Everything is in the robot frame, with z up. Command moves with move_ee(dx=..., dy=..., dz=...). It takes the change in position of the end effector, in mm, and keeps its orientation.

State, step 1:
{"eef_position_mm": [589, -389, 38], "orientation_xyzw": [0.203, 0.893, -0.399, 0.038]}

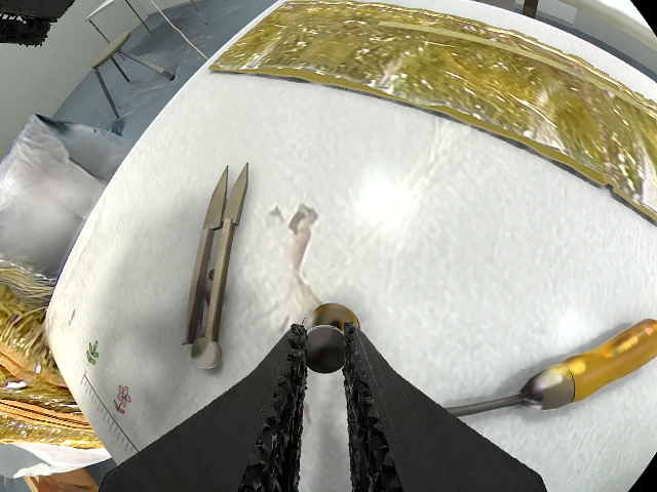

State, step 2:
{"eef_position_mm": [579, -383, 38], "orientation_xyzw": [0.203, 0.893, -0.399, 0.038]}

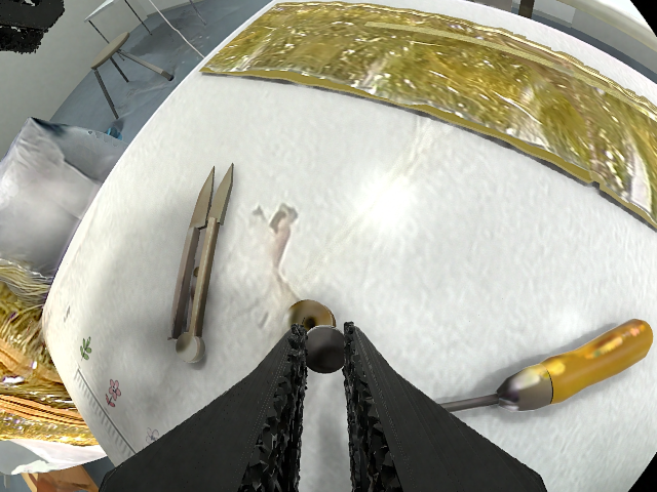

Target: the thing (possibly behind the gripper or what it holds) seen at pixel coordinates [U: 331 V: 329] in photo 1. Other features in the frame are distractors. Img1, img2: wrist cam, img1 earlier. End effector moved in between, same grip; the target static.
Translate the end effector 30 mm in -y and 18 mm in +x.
move_ee(dx=18, dy=-30, dz=0)
